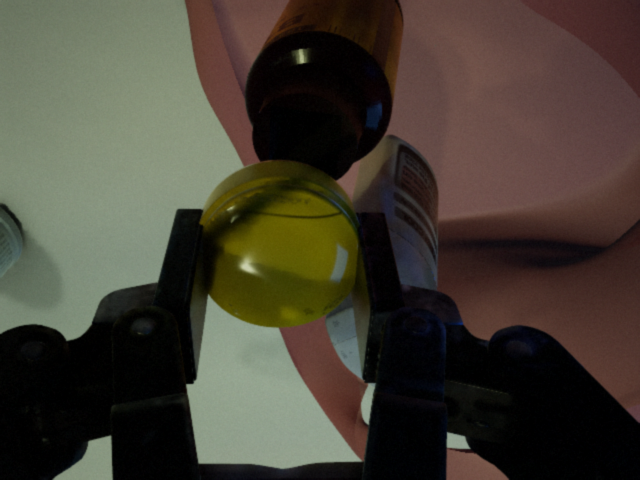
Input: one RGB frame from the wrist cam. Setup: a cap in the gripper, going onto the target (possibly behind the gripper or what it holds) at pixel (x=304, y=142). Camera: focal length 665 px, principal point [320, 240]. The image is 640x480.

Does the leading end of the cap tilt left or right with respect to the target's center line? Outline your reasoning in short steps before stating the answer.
Leading end at [279, 232]
10 mm back along its center line: [279, 253]
If it were straight, that would be at [270, 257]
The difference has a component of 7.1 px right
At about 4.15 px/mm, that's 7.1 / 4.15 = 1.7 mm
Its back end leans asin(1.7 / 10) = 10° that way, so its leading end points left
Final answer: Left

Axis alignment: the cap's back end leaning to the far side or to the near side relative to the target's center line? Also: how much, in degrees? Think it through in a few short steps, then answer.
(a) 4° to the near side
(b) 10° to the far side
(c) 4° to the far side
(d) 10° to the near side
Leading end at [279, 232]
10 mm back along its center line: [279, 253]
If it were straight, that would be at [270, 257]
The difference has a component of 5.6 px to the near side
At about 3.15 px/mm, that's 5.6 / 3.15 = 1.8 mm
Its back end leans asin(1.8 / 10) = 10° that way, so its leading end points to the far side
Final answer: d

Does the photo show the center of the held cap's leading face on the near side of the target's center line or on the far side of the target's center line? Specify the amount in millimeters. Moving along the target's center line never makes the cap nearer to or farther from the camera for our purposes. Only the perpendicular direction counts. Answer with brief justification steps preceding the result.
Leading end at [279, 232], target at [304, 142]
Gap along the axis ≈ 39.9 mm
Pushed straight on, it lands at [305, 154]
Its miss has a component of 10.5 px to the far side
Scale that way ≈ 2.88 px/mm
Offset = 10.5 / 2.88 = 3.6 mm
Final answer: 3.6 mm to the far side

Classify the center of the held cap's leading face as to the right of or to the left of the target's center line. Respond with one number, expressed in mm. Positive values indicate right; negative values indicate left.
1.3

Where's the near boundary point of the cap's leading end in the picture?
[300, 162]

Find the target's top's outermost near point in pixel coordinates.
[319, 96]

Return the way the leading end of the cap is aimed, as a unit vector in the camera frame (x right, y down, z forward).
[-0.07, -0.51, 0.86]

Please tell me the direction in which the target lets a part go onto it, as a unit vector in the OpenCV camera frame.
[0.15, -0.60, 0.79]
